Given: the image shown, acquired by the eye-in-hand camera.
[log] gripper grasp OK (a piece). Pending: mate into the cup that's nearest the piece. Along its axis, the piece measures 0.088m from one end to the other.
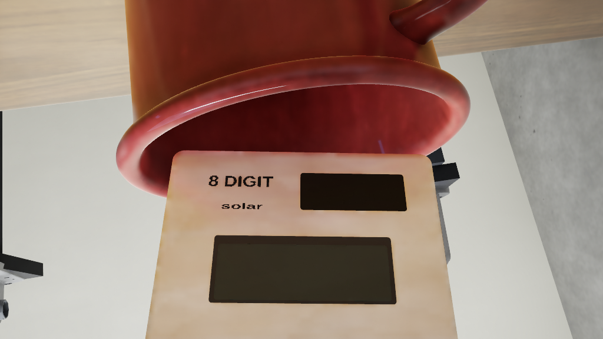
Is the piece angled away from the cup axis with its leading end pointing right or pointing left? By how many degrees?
10 degrees right

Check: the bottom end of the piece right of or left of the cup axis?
Right

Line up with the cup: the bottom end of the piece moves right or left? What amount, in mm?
1.8 mm left

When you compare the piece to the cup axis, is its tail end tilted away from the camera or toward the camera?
Toward

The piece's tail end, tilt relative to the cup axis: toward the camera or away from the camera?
Toward

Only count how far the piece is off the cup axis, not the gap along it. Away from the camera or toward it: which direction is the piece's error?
Toward the camera.

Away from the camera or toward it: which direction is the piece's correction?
Away from the camera.

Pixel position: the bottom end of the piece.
(305,156)

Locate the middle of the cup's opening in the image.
(298,158)

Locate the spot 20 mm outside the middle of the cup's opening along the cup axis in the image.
(311,232)

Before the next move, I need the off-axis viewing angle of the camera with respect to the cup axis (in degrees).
73

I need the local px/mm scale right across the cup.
3.7

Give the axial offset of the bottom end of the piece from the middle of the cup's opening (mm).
6.7

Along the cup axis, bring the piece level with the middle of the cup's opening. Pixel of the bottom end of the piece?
(300,128)

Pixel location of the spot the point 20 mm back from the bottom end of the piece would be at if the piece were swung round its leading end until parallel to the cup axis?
(321,246)
